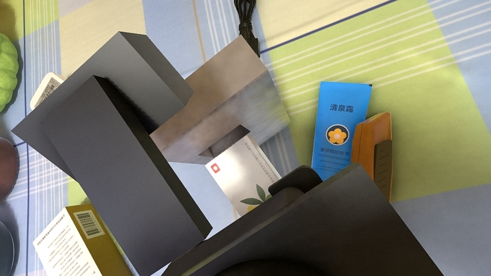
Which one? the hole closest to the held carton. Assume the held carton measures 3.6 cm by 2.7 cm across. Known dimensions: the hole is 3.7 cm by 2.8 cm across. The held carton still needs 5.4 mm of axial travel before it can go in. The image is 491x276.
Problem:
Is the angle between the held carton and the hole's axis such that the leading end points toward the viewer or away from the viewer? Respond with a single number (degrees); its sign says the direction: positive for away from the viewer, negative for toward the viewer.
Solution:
-13
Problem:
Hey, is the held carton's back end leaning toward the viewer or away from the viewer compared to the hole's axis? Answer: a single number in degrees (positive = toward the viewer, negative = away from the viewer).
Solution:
-13
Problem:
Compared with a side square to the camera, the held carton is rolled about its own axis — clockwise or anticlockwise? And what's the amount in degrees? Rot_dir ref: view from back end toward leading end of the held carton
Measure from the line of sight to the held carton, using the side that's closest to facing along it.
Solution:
11° anticlockwise
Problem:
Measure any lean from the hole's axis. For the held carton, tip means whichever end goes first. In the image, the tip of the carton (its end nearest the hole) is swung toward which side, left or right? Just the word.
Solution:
left
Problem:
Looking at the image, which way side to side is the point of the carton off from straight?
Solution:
Left
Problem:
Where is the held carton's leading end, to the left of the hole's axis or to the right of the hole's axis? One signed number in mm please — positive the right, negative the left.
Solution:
-0.4
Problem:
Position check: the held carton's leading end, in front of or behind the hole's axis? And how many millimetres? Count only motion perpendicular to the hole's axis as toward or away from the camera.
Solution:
Hard to tell from this view: probably between 5.0 mm in front and 5.0 mm behind. A closer look or another angle would help.
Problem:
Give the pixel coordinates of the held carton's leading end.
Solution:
(229, 148)
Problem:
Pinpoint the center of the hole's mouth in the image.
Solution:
(225, 142)
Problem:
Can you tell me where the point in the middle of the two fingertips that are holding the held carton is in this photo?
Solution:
(279, 217)
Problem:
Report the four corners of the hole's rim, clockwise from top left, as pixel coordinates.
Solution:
(197, 155), (240, 124), (250, 131), (214, 157)
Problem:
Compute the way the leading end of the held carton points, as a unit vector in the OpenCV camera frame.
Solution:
[-0.58, -0.81, 0.06]
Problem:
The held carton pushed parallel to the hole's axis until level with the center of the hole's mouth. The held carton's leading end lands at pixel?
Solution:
(225, 142)
